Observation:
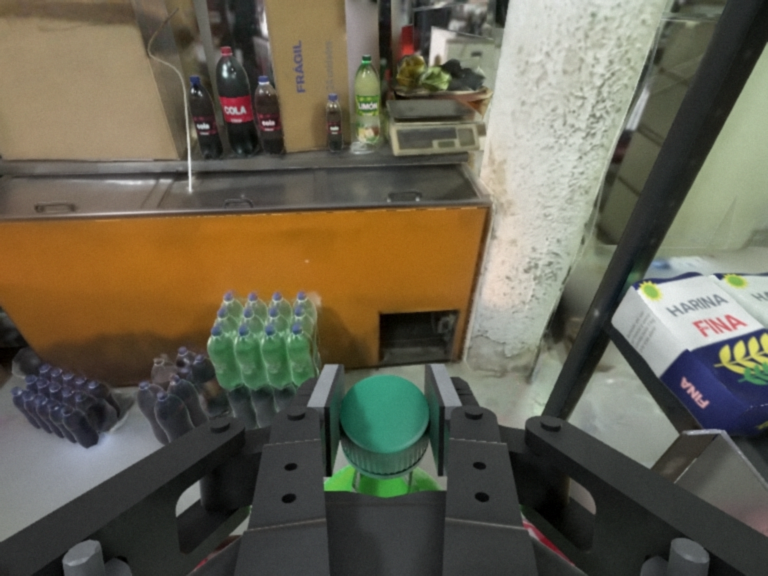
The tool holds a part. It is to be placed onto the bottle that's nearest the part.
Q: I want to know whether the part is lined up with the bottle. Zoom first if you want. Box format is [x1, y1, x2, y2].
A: [240, 360, 440, 560]
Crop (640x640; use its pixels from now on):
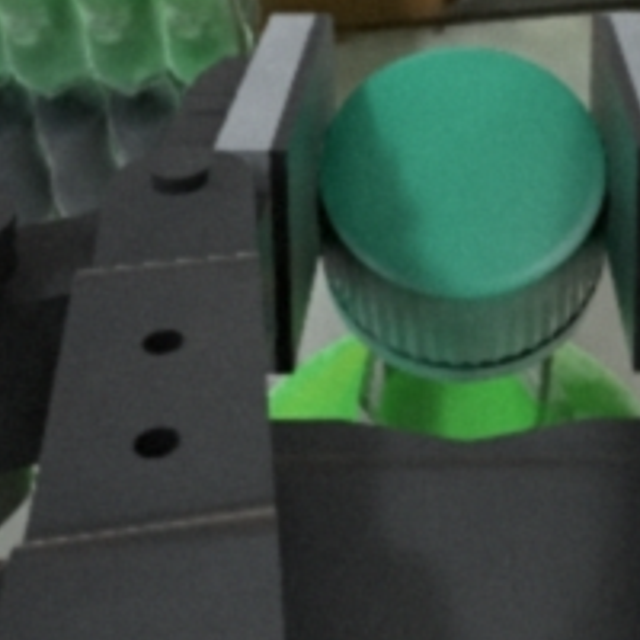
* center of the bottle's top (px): (456, 376)
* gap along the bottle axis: 35.3 mm
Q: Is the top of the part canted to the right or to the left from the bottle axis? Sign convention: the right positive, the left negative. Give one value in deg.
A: -1
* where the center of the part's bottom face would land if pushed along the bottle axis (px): (459, 399)
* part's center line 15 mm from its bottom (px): (462, 165)
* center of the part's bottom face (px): (463, 242)
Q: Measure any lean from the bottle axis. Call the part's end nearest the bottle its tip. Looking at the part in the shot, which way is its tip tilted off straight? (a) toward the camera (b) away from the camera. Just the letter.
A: b
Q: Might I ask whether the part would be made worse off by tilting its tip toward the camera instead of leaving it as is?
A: No
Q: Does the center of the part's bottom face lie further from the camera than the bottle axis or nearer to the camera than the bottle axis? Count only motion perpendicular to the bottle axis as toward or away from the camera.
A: nearer
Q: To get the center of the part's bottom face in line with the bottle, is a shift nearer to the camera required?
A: no
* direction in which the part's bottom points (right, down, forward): [0.00, 0.77, 0.64]
